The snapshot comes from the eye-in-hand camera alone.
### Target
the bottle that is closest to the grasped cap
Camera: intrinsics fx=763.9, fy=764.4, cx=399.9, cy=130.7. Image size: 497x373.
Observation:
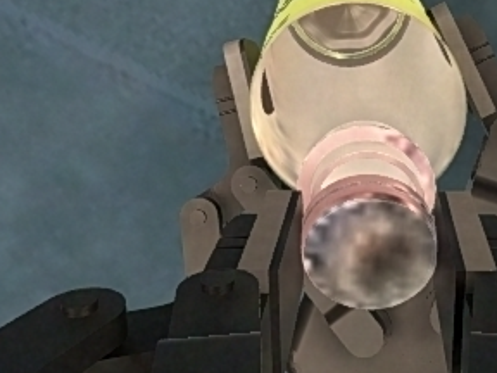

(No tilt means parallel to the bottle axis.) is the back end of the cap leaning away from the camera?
yes
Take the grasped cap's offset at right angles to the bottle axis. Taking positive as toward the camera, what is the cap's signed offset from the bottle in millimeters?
-3.9 mm
